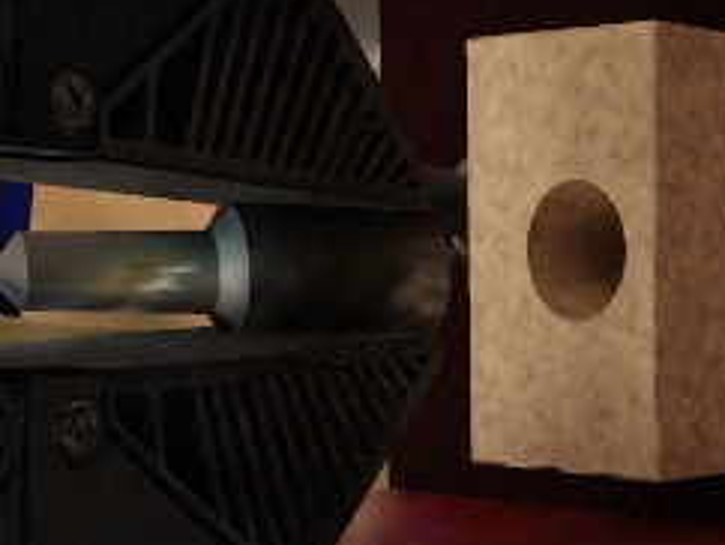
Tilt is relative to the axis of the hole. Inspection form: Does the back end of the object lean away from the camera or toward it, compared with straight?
The back end leans 16° away from the camera.

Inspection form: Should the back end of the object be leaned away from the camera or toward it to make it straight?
The back end should be leaned 16° toward the camera.

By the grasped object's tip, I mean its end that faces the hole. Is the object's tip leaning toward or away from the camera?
It's leaning toward the camera.

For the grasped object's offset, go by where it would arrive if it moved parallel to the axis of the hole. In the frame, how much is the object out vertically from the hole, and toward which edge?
3 mm, toward the bottom edge

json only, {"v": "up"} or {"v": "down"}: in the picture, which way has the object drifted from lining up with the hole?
{"v": "down"}

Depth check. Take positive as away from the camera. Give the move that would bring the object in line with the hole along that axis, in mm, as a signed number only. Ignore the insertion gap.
+4

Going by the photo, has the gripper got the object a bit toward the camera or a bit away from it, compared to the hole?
A bit toward the camera, 4 mm.
